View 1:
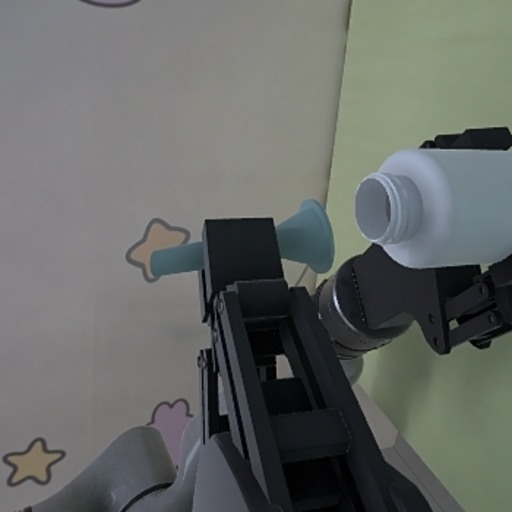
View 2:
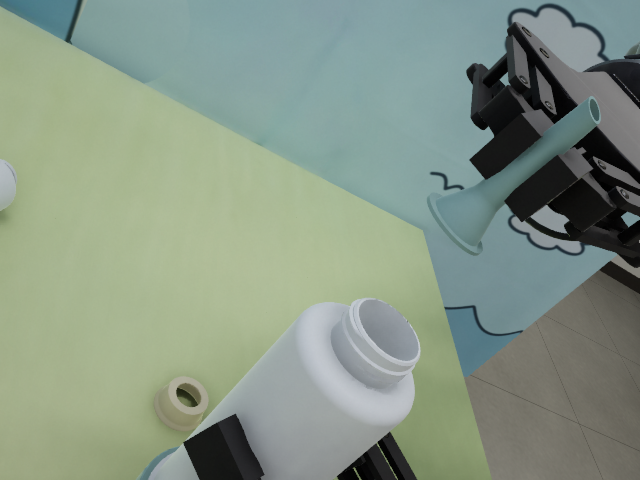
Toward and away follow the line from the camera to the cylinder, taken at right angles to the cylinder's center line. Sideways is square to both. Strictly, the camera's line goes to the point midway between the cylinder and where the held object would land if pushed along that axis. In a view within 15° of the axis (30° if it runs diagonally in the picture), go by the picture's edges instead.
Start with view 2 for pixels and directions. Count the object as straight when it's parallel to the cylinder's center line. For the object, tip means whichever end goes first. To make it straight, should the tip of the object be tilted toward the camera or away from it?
The tip should be tilted 4° away from the camera.

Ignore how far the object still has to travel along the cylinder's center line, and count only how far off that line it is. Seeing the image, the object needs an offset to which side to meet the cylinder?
The right

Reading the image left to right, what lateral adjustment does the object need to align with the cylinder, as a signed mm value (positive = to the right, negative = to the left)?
+7.8 mm

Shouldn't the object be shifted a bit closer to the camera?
Yes

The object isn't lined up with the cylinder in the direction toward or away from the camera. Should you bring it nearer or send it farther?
Nearer

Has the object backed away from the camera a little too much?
Yes

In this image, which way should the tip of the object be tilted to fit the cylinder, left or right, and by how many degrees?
Right, 6 degrees

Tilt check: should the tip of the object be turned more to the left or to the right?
right
